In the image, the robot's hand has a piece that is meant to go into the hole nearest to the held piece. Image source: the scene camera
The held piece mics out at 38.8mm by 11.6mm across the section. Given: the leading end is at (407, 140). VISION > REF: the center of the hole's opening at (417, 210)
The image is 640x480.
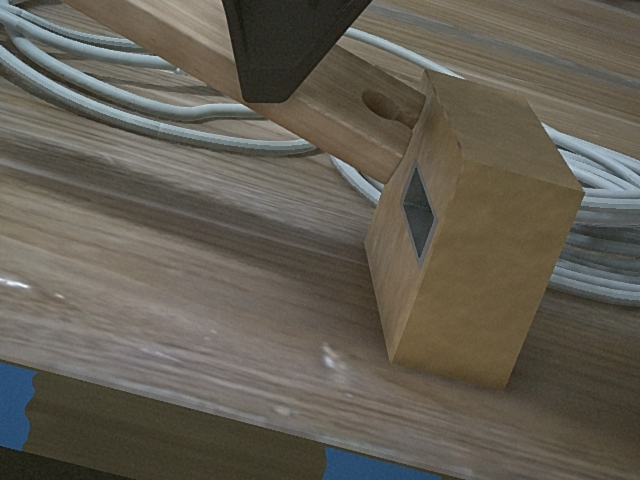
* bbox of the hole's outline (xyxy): [402, 166, 434, 259]
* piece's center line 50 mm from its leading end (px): (256, 53)
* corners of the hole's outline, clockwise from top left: (416, 166), (434, 218), (419, 259), (402, 203)
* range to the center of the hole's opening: 37.7 cm
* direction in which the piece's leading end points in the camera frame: [0.87, 0.49, 0.07]
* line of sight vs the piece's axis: 85 deg
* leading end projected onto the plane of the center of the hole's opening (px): (426, 145)
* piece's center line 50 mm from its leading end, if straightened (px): (240, 93)
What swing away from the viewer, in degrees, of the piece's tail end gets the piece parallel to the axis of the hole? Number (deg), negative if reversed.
-7
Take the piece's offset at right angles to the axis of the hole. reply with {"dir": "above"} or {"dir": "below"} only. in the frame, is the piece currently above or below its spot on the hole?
{"dir": "above"}
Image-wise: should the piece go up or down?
Down
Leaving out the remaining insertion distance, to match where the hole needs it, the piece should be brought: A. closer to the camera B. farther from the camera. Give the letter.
A
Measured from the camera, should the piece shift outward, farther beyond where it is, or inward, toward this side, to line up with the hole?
Inward
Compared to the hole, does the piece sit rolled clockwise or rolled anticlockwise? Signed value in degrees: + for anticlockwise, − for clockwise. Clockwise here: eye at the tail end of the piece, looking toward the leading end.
-14
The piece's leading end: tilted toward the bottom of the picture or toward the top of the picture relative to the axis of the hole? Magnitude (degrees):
down, 14 deg
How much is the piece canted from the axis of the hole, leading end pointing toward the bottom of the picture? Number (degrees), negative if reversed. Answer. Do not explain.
14
